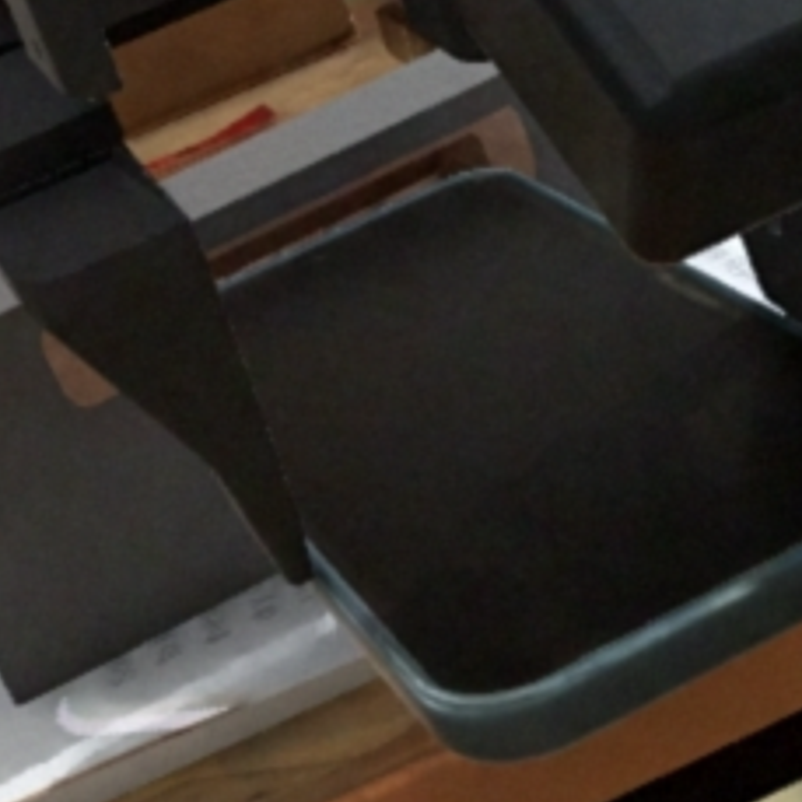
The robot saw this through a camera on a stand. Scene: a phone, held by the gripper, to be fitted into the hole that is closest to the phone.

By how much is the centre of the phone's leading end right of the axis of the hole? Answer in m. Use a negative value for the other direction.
0.0001
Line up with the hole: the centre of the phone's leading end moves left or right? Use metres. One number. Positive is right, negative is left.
-0.0001
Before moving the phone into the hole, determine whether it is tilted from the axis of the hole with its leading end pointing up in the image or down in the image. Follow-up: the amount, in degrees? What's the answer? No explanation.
2° up
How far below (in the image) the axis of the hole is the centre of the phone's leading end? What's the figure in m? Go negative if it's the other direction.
-0.0002
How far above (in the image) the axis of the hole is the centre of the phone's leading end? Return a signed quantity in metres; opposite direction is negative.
0.0002
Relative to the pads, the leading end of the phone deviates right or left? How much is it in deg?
0°
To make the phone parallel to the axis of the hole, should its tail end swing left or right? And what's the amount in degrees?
1° left
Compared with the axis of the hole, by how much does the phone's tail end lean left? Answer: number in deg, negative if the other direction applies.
-1
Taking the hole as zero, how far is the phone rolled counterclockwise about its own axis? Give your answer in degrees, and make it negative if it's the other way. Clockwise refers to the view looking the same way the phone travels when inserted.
-1
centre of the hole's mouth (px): (298, 256)
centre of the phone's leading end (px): (312, 265)
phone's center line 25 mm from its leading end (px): (356, 299)
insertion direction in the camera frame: [-0.36, -0.29, 0.89]
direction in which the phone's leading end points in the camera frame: [-0.37, -0.32, 0.87]
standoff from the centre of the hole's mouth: 0.0086 m
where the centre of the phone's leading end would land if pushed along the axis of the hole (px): (298, 255)
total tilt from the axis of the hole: 2°
